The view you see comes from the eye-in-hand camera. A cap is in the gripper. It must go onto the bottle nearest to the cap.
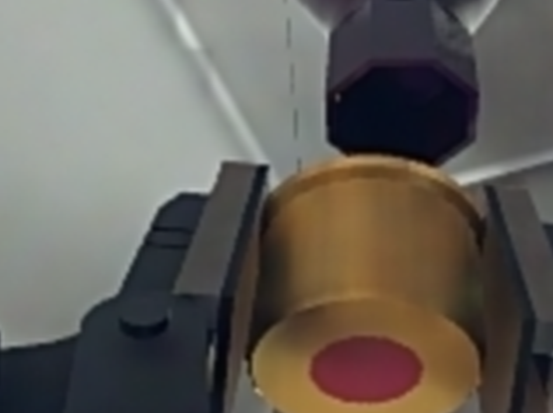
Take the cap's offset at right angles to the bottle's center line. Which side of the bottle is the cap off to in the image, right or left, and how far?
Left, 4.8 mm
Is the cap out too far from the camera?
Yes
